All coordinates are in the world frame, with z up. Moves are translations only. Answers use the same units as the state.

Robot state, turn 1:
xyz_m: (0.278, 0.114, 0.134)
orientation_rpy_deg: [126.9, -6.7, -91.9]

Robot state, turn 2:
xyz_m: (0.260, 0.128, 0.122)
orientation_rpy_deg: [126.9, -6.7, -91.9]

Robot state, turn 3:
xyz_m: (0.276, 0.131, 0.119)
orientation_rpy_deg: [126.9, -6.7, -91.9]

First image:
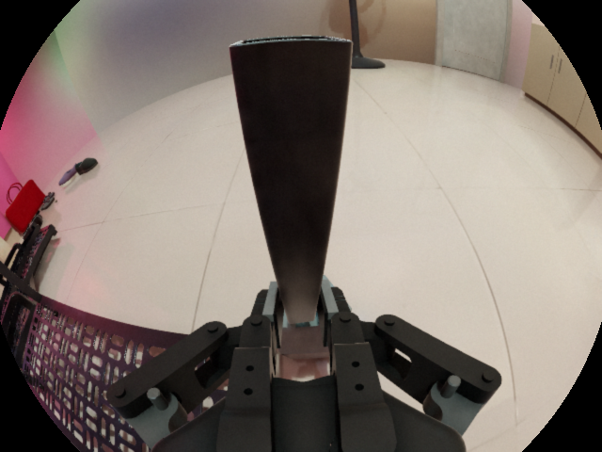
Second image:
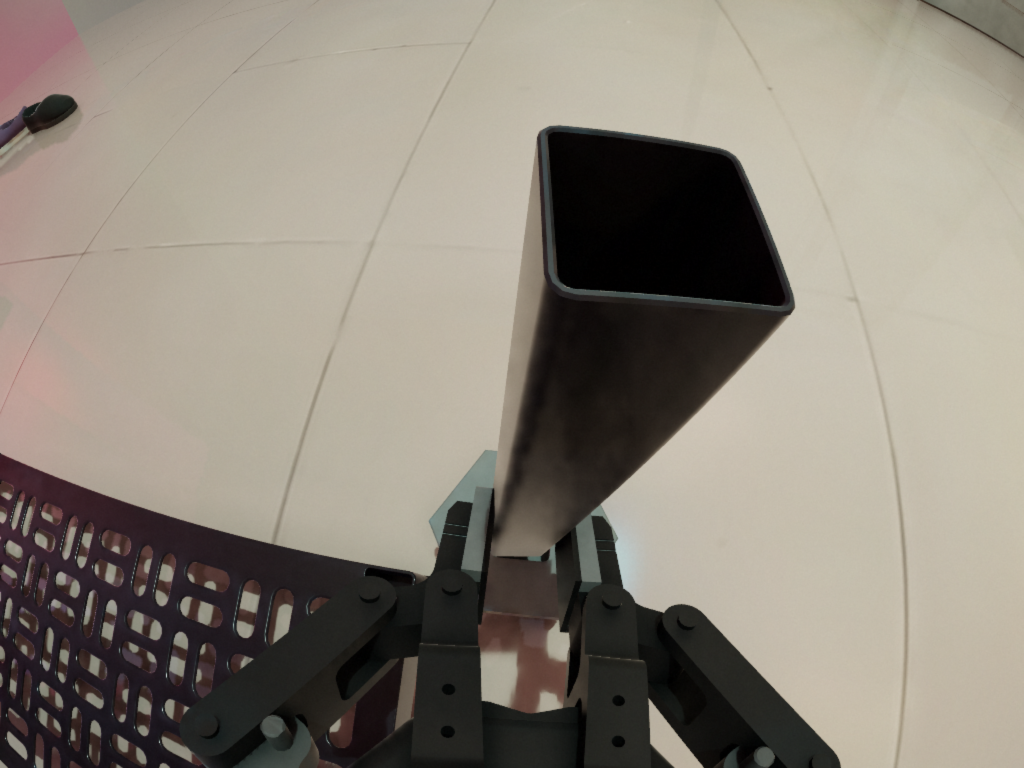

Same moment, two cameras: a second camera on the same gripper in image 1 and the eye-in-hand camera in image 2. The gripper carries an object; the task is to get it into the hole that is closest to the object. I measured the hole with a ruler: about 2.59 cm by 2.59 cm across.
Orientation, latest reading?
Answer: [126.9, -6.7, -91.9]
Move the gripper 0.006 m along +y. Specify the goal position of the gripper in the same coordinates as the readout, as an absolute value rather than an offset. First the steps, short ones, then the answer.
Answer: Now at (0.276, 0.131, 0.119)
Move by (0.000, 0.006, 0.000)
x: 0.276 + 0.000 = 0.276
y: 0.131 + 0.006 = 0.137
z: 0.119 + 0.000 = 0.119
=> (0.276, 0.137, 0.119)
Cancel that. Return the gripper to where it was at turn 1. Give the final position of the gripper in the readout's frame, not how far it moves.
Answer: (0.278, 0.114, 0.134)
